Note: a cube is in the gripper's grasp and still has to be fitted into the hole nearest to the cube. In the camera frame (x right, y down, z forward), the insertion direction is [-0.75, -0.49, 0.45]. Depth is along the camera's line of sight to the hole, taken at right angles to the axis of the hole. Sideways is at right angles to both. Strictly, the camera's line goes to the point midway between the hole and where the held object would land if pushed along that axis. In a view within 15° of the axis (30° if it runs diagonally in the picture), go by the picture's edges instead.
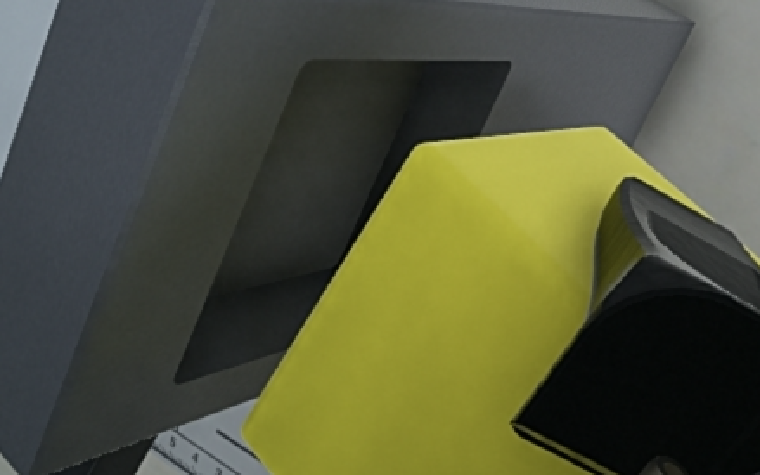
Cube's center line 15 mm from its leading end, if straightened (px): x=495, y=313
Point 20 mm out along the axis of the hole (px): x=437, y=271
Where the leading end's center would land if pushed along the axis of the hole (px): x=359, y=208
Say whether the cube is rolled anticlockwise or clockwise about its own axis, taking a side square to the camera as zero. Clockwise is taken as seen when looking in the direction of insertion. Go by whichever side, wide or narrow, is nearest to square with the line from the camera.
Anticlockwise
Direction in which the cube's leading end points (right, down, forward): [-0.69, -0.61, 0.40]
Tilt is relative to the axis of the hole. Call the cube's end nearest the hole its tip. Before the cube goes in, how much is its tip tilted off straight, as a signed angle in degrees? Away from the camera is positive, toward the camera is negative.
-4°
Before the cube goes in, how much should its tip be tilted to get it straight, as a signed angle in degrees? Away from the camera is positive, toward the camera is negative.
+4°
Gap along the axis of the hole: 18.1 mm
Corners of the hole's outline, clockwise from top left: x=303, y=59, x=514, y=60, x=395, y=314, x=169, y=387
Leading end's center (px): x=431, y=264
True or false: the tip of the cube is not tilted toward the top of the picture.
False
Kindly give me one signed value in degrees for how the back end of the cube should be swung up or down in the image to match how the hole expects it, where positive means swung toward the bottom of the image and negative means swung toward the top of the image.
-7°
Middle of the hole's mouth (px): x=357, y=209
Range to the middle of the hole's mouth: 20.2 cm
